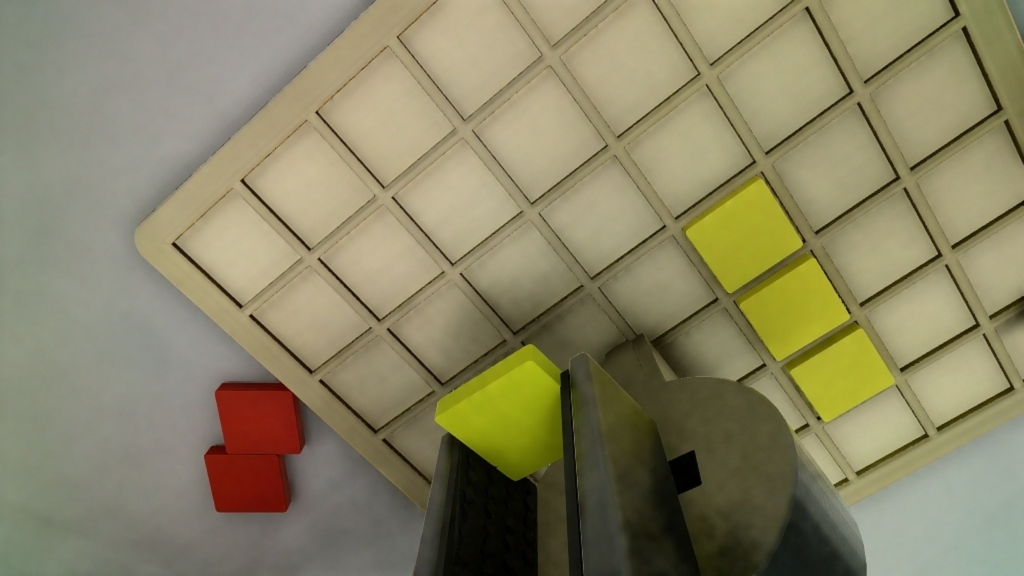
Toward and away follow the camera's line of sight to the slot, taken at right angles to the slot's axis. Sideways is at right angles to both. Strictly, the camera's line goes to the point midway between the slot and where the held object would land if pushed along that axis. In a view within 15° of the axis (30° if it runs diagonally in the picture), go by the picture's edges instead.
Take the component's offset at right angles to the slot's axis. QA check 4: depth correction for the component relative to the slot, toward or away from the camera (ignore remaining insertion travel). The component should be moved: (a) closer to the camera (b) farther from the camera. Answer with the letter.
b
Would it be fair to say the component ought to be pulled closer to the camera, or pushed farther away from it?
pushed
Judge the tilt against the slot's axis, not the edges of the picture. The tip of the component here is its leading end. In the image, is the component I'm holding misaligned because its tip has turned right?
Yes
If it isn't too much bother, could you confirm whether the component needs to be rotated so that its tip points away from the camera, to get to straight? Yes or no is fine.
No
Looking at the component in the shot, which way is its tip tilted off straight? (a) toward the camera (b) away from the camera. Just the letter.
b
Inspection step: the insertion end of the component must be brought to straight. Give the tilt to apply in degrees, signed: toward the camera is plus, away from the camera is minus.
7°
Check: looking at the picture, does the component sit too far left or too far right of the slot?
Too far left
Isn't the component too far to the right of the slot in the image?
No
